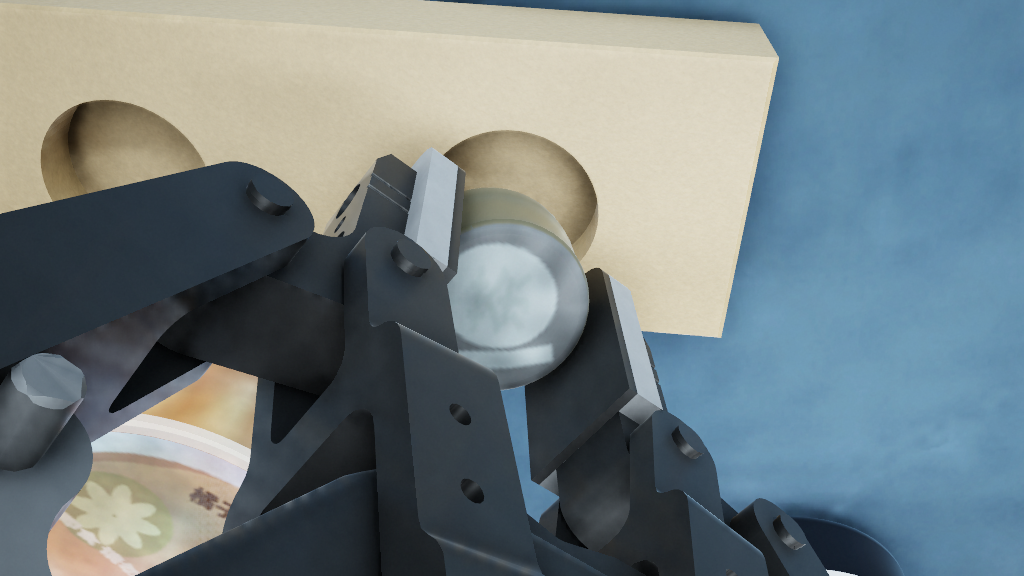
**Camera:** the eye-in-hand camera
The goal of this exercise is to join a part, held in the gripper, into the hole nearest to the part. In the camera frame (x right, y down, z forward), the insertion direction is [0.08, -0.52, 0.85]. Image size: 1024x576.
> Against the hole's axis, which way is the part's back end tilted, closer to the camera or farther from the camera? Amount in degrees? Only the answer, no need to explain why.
closer, 12°
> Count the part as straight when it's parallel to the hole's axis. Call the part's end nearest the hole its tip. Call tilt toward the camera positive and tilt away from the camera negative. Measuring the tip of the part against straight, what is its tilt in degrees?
-12°
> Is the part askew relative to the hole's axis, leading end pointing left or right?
left
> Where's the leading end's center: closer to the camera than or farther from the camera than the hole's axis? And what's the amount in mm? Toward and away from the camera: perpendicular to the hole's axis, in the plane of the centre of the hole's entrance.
farther, 1.0 mm
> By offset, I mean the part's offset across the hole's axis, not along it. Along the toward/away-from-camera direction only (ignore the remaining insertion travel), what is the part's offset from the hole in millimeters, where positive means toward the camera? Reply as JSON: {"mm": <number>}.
{"mm": -1.0}
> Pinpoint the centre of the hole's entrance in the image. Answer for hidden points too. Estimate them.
(509, 214)
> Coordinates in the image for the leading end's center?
(486, 272)
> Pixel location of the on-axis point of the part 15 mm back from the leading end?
(498, 304)
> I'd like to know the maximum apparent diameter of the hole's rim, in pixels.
178 px
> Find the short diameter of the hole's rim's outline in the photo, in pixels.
158 px
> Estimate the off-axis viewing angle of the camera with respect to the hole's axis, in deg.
27°
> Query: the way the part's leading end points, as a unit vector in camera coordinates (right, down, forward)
[-0.16, -0.36, 0.92]
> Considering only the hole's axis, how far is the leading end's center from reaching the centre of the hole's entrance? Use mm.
21.7 mm
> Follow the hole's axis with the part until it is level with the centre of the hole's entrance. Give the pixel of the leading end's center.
(497, 216)
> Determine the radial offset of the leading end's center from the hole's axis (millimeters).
2.4 mm
